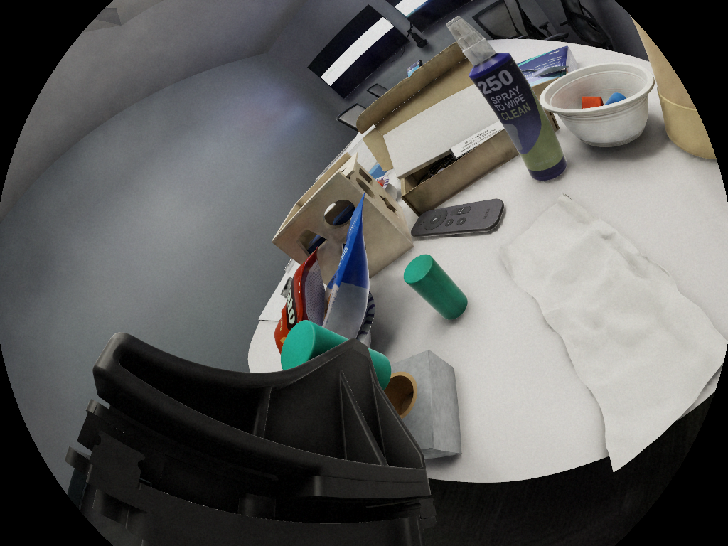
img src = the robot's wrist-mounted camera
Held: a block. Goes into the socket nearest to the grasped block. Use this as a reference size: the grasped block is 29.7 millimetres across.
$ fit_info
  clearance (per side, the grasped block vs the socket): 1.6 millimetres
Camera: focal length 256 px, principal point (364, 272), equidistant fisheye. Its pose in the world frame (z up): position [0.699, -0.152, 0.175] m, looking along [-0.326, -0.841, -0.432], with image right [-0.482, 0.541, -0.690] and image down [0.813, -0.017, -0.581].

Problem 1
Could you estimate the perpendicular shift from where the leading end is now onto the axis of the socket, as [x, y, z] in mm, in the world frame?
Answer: [7.2, -0.2, 0.0]

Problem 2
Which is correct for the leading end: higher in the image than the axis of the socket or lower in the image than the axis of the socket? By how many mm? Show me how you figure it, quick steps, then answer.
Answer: Leading end at (373, 374), socket at (394, 396)
Gap along the axis ≈ 27.2 mm
Pushed straight in, it lands at (399, 388)
Its miss has a component of 10.0 px up in the image
Scale that way ≈ 1.4 px/mm
Offset = 10.0 / 1.4 = 7.1 mm
Final answer: 7.1 mm higher

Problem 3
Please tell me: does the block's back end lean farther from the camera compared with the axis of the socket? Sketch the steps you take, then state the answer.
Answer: Leading end at (373, 374)
50 mm back along its center line: (311, 353)
If it were straight, that would be at (311, 339)
The difference has a component of 5.4 px closer to the camera
At about 0.81 px/mm, that's 5.4 / 0.81 = 6.7 mm
Its back end leans asin(6.7 / 50) = 8° that way, so its leading end points farther from the camera
Final answer: no

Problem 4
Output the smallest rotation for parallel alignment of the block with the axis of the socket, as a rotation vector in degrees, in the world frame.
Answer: [8, -7, 0]

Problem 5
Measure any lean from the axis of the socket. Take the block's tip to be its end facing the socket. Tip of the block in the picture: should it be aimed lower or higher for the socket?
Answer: lower

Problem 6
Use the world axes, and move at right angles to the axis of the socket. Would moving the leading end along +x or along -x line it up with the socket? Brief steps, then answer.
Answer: Move down in the image ≈ 7.1 mm, along [1.00, 0.03, 0.00]
Move farther from the camera ≈ 0.4 mm, along [0.03, -1.00, 0.00]
x: 7.1 × 1.0 + 0.4 × 0.03 = 7.1 mm
Final answer: +x

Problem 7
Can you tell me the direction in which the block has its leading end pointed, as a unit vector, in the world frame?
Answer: [-0.12, -0.13, -0.98]

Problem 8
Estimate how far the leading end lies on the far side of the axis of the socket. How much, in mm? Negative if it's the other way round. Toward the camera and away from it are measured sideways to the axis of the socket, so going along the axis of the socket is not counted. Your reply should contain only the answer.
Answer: -0.4
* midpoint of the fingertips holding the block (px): (337, 355)
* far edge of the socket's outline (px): (380, 389)
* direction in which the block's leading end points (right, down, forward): [0.66, 0.47, 0.58]
